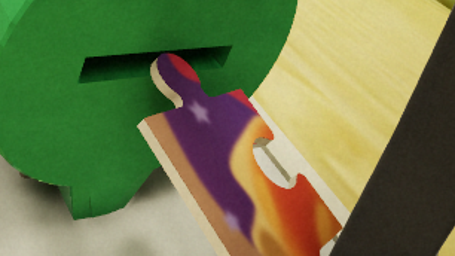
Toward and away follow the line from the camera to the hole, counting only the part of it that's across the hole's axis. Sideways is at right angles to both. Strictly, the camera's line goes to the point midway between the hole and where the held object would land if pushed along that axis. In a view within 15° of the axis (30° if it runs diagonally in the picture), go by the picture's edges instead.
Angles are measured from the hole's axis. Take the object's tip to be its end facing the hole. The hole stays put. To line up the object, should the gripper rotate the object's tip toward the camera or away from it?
Rotate the tip 20° away from the camera.
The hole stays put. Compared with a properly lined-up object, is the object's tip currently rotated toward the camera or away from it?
The tip is rotated 20° toward the camera.
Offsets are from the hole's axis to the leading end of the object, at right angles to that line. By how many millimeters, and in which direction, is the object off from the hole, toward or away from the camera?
3.3 mm toward the camera
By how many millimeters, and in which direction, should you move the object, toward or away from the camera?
3.3 mm away from the camera
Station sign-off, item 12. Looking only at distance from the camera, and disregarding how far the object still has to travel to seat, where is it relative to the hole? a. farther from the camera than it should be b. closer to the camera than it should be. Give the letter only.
b
